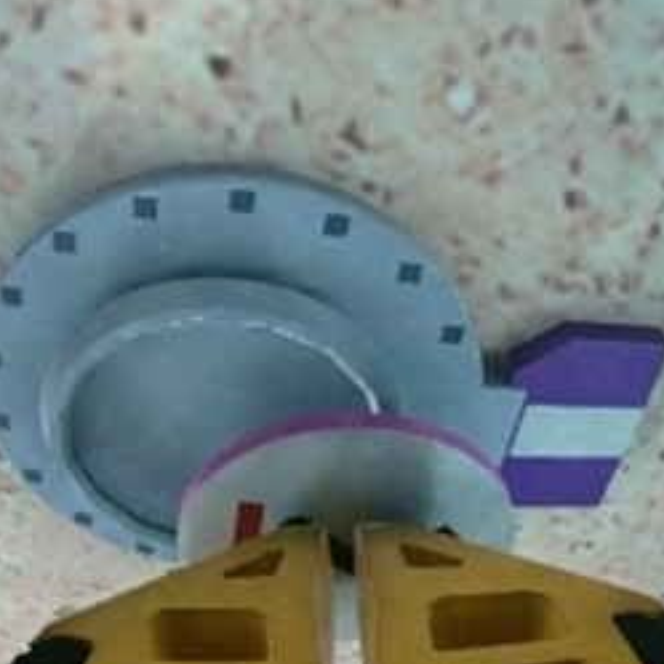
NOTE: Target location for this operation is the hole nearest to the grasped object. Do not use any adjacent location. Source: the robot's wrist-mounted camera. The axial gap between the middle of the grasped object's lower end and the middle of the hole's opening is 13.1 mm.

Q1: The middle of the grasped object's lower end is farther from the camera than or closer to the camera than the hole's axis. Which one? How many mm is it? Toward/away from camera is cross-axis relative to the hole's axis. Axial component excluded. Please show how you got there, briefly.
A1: Leading end at [346, 532], hole at [221, 452]
Gap along the axis ≈ 13.1 mm
Pushed straight in, it lands at [339, 456]
Its miss has a component of 4.5 px farther from the camera
Scale that way ≈ 5.35 px/mm
Offset = 4.5 / 5.35 = 0.8 mm
Final answer: Farther, 0.8 mm
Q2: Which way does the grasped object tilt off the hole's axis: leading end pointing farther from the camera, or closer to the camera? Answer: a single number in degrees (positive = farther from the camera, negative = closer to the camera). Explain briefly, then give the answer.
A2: Leading end at [346, 532]
10 mm back along its center line: [350, 598]
If it were straight, that would be at [351, 598]
The difference has a component of 0.3 px closer to the camera
At about 5.04 px/mm, that's 0.3 / 5.04 = 0.1 mm
Its back end leans asin(0.1 / 10) = 1° that way, so its leading end points farther from the camera
Final answer: 1
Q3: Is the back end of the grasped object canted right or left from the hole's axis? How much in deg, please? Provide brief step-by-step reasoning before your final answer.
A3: Leading end at [346, 532]
10 mm back along its center line: [350, 598]
If it were straight, that would be at [351, 598]
The difference has a component of 1.3 px left
At about 8.91 px/mm, that's 1.3 / 8.91 = 0.1 mm
Its back end leans asin(0.1 / 10) = 1° that way, so its leading end points right
Final answer: Left, 1°
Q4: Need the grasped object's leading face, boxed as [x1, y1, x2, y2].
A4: [179, 410, 509, 622]
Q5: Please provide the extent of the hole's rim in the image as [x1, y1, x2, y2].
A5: [64, 324, 382, 551]
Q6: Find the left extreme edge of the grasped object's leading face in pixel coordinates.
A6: [180, 530]
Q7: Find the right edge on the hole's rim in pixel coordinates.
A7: [383, 451]
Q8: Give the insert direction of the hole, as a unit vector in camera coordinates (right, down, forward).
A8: [-0.05, -0.49, 0.87]
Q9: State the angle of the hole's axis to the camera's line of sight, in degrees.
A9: 45°
